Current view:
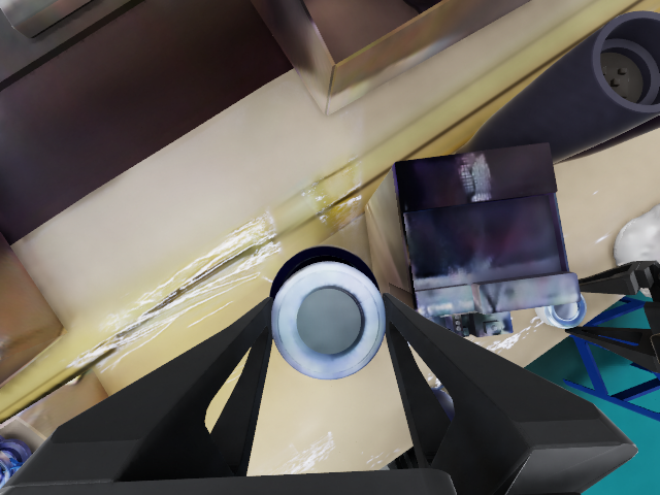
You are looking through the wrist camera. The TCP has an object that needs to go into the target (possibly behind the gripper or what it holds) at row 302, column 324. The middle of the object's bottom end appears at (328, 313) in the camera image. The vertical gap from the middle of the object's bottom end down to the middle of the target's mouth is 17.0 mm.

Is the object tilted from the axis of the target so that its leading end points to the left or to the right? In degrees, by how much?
left, 1.1 deg

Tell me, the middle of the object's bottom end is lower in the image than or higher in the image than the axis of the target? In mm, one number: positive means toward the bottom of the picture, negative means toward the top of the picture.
+2.5

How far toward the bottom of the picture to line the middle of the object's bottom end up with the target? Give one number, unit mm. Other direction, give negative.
-2.5

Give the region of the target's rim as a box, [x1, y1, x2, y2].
[278, 255, 371, 350]

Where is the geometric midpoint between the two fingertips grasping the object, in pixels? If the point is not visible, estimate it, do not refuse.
(328, 303)

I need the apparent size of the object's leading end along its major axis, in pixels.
105 px

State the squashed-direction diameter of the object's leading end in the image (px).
103 px

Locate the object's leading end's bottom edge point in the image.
(328, 366)

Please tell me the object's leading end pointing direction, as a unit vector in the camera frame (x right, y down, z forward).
[-0.02, 0.04, 1.00]

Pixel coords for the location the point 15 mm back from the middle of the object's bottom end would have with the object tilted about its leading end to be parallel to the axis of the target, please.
(328, 321)

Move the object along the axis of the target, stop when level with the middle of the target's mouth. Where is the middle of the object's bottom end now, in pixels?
(328, 306)

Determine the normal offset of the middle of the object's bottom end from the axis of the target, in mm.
3.6 mm
